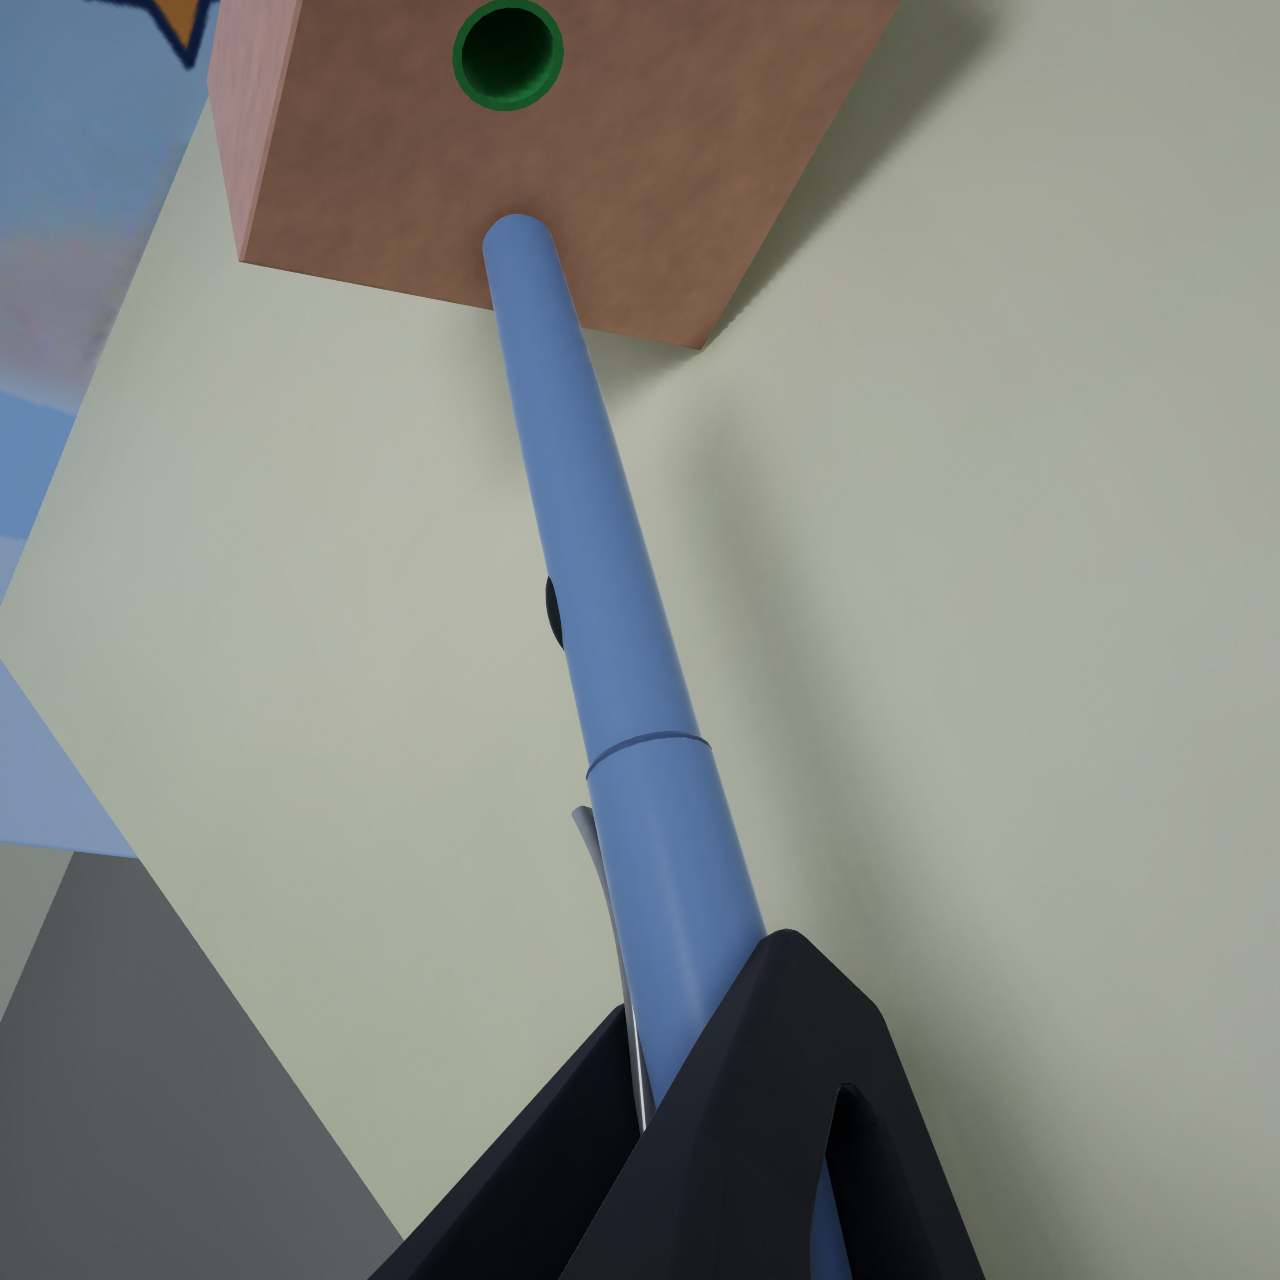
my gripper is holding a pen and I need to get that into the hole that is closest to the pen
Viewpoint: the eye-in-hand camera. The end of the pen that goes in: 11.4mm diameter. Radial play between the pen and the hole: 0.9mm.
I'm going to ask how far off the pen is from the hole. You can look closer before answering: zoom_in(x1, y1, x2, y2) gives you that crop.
zoom_in(190, 0, 810, 620)
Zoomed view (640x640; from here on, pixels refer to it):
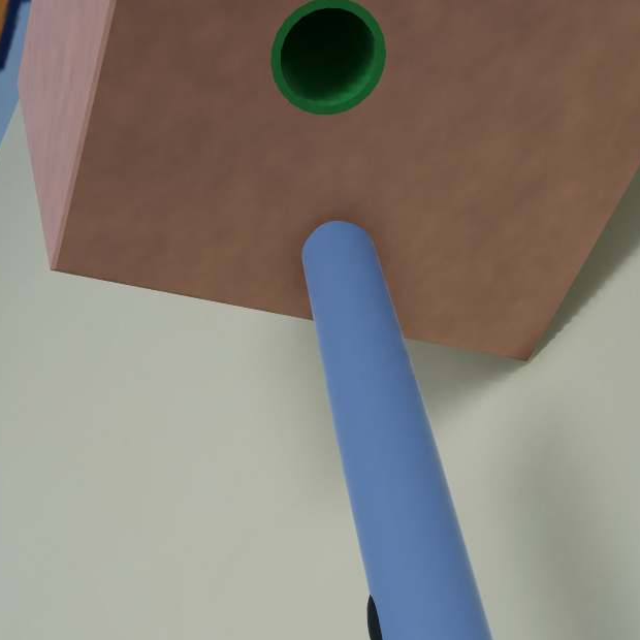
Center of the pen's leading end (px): (335, 244)
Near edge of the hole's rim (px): (310, 12)
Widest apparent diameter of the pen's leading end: 69 px
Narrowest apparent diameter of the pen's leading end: 57 px
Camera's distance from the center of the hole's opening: 18.2 cm
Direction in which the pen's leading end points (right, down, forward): [-0.22, -0.82, 0.52]
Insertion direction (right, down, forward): [-0.30, -0.78, 0.55]
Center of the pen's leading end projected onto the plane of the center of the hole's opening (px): (305, 168)
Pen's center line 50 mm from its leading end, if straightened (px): (440, 503)

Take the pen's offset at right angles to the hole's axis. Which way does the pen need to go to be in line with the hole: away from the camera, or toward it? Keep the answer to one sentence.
It needs to go toward the camera.

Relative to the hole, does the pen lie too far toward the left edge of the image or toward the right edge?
It lies too far toward the left edge.

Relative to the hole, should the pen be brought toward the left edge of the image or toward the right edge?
It should be brought toward the right edge.

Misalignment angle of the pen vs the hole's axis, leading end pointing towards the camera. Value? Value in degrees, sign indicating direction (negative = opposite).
1

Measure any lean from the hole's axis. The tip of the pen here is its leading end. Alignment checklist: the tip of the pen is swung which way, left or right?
right

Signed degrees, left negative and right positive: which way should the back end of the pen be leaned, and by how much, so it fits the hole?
+5°
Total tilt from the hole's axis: 5°
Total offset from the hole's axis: 16.2 mm
